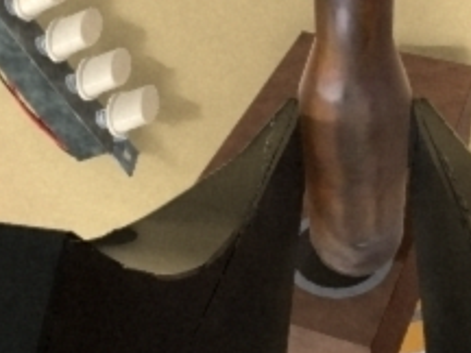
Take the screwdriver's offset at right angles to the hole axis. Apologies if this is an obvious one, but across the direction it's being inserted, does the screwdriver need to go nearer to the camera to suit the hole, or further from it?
further
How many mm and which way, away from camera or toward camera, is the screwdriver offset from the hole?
2.1 mm toward the camera.
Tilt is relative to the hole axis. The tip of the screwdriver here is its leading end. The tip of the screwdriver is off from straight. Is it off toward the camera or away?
away
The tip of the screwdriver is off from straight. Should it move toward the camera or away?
toward
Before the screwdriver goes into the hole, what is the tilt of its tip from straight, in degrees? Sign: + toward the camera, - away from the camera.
-4°
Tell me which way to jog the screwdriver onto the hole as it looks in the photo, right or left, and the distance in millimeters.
Left, 4.5 millimeters
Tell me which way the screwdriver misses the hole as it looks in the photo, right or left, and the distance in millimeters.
Right, 4.5 millimeters
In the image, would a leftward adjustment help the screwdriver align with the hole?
Yes
